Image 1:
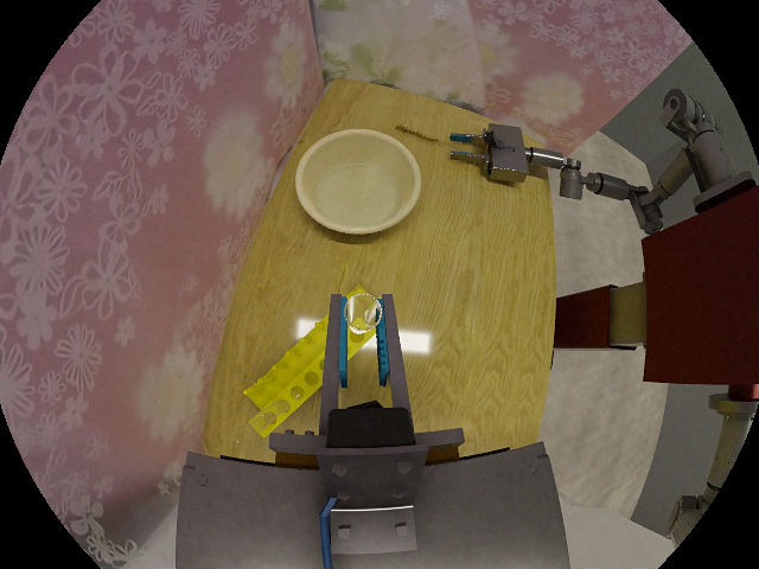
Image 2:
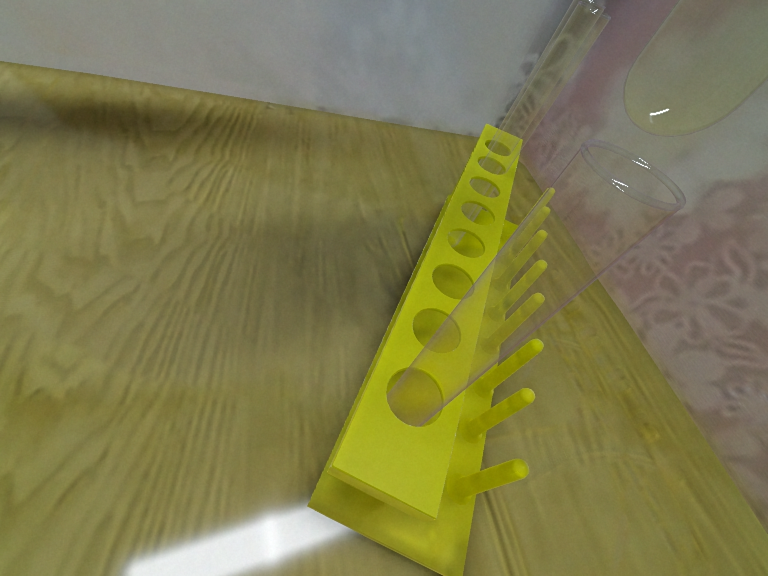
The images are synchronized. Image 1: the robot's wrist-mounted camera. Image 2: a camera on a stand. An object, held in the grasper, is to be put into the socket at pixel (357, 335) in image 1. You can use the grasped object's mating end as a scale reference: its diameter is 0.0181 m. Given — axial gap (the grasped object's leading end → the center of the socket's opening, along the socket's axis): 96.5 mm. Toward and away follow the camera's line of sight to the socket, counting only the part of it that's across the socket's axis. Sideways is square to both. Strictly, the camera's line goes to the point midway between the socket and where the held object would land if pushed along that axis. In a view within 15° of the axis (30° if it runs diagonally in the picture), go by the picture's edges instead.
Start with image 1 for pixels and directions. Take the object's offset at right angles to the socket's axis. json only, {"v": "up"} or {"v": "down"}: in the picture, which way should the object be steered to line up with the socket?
{"v": "down"}

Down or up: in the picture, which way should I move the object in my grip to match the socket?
down

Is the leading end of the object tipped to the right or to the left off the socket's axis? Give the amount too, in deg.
0°

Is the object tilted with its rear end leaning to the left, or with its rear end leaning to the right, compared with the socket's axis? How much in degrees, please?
0°

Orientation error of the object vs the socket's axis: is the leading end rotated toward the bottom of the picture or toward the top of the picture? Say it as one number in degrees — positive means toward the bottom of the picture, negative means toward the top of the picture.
0

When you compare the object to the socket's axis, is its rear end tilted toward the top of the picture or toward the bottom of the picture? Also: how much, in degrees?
0°
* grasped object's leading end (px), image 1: [358, 325]
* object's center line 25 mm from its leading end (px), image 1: [358, 324]
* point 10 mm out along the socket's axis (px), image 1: [357, 335]
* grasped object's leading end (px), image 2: [643, 129]
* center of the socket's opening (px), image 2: [437, 329]
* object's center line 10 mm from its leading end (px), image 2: [692, 73]
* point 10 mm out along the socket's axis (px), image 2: [445, 317]
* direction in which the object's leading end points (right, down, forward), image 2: [-0.25, 0.60, 0.76]
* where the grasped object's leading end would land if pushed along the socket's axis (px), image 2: [448, 353]
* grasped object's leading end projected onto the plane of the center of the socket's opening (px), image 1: [357, 328]

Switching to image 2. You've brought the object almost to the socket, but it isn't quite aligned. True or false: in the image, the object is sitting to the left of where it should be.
False

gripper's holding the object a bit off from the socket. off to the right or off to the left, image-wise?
to the right
